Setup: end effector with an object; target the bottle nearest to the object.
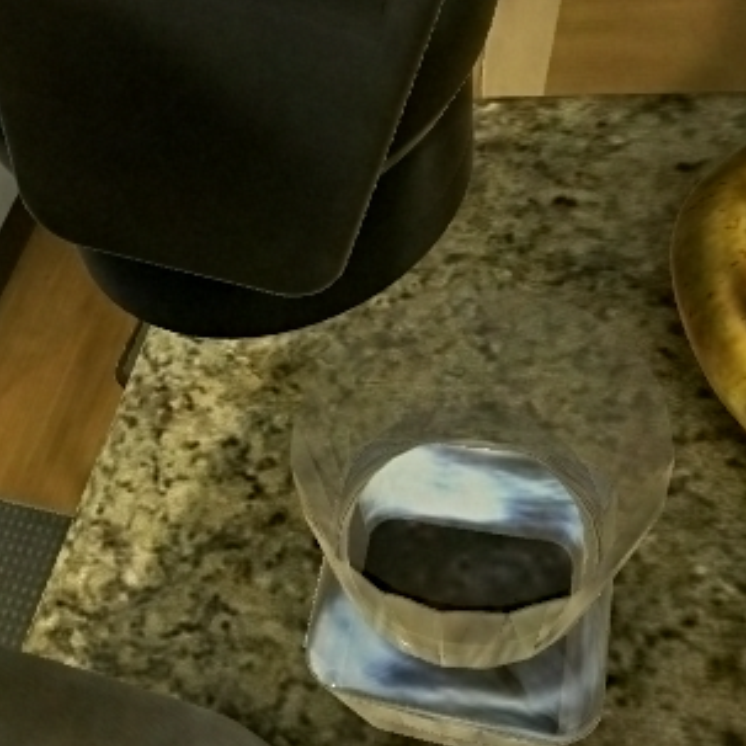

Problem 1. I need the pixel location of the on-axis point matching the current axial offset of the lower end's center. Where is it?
[473, 337]
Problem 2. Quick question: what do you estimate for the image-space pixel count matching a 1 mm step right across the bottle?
8.7
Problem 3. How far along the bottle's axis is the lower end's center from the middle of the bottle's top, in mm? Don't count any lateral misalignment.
19 mm
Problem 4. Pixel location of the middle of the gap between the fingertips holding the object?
[262, 14]
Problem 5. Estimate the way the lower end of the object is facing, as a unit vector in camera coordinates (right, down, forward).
[0.23, 0.38, 0.90]
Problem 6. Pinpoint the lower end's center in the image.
[263, 171]
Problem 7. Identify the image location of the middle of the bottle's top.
[467, 429]
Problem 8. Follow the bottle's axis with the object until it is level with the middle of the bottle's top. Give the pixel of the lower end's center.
[294, 277]
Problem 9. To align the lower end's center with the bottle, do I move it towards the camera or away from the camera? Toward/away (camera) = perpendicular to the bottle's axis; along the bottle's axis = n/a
Towards
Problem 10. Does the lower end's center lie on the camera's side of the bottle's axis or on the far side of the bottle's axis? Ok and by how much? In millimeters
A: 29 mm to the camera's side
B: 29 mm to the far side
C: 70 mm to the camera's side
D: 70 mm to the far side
B
